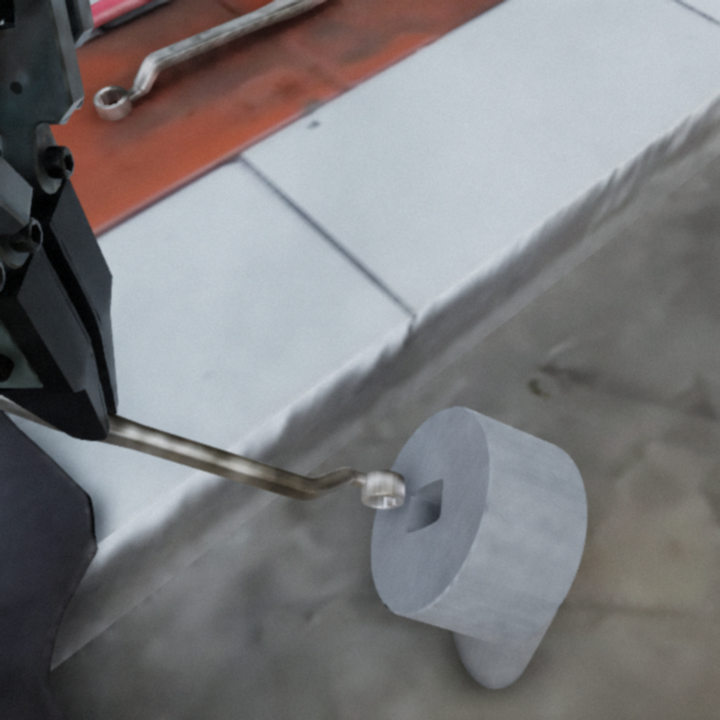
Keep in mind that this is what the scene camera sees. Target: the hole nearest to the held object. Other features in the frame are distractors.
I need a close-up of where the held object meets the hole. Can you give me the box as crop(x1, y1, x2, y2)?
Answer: crop(220, 390, 450, 620)
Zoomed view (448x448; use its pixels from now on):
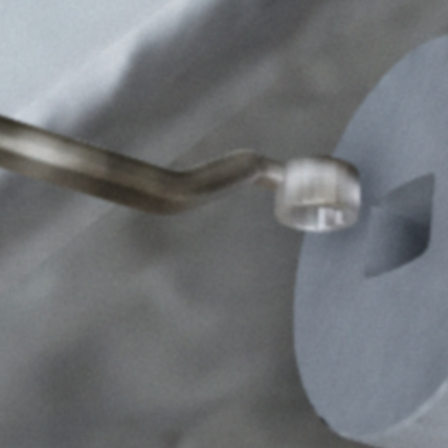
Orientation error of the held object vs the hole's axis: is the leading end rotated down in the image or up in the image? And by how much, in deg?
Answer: 3° up
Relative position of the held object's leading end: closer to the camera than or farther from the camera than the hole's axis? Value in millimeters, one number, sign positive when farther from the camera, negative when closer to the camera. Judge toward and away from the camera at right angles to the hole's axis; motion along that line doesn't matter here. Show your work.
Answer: Leading end at [356, 203], hole at [398, 226]
Gap along the axis ≈ 2.5 mm
Pushed straight in, it lands at [372, 209]
Its miss has a component of 30.7 px farther from the camera
Scale that way ≈ 3.68 px/mm
Offset = 30.7 / 3.68 = 8.3 mm
Answer: 8.3
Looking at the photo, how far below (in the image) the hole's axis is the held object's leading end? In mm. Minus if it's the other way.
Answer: -0.9
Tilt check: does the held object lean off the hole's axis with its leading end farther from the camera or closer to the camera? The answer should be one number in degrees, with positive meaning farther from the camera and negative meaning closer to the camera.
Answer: -4
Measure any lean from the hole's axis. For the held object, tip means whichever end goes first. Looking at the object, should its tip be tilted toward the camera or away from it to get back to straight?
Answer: away
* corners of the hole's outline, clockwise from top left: [371, 200], [436, 167], [428, 254], [362, 283]
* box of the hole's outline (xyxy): [362, 167, 436, 283]
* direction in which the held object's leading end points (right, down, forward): [0.90, 0.32, 0.29]
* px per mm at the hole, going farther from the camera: 3.8
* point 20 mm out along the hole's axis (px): [262, 177]
